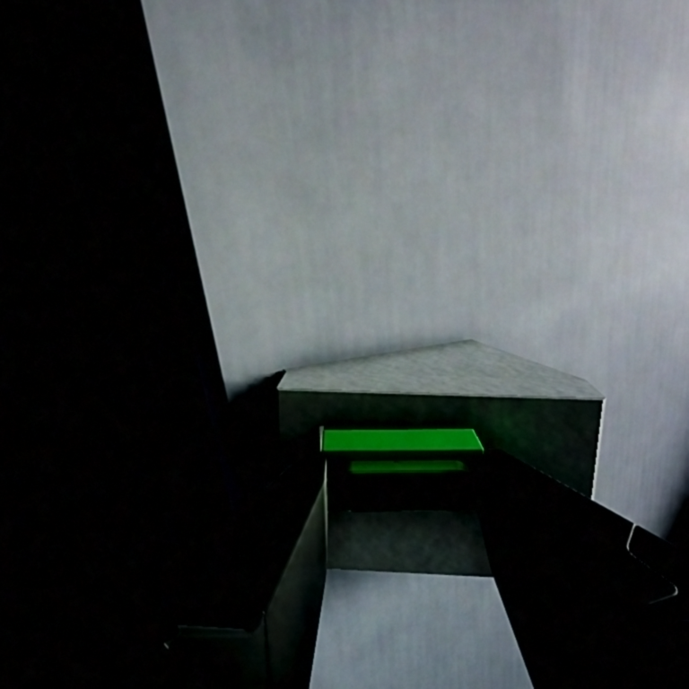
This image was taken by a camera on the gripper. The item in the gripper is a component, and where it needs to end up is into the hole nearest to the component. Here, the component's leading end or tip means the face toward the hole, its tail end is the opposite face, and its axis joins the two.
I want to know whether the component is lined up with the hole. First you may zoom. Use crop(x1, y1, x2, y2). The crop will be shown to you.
crop(270, 310, 610, 650)
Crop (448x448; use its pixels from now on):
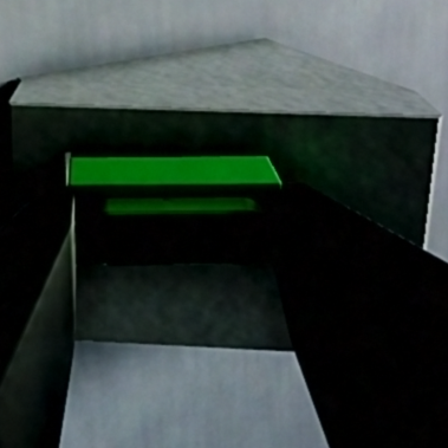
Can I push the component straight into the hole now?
No. Swing the component's tail end 4 degrees to the left and 6 degrees nearer to the camera, pivoting on its leading end. Shift the component 5 mm further from the camera. Then guide it straight in.
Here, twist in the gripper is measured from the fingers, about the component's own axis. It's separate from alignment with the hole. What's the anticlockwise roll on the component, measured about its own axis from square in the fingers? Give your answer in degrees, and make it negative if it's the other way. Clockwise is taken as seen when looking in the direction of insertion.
-1
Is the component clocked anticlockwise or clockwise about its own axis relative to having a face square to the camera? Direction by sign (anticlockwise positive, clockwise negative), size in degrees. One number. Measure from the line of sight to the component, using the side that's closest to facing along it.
-11
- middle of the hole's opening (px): (171, 207)
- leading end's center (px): (169, 194)
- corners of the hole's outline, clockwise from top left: (65, 152), (282, 159), (275, 262), (65, 253)
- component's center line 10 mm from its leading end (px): (176, 231)
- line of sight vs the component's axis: 31 degrees
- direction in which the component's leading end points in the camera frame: [-0.01, -0.33, 0.94]
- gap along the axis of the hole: 7 mm
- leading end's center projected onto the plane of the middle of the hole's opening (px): (168, 176)
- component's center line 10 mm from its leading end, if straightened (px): (170, 225)
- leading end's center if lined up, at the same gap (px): (172, 227)
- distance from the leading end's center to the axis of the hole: 5 mm
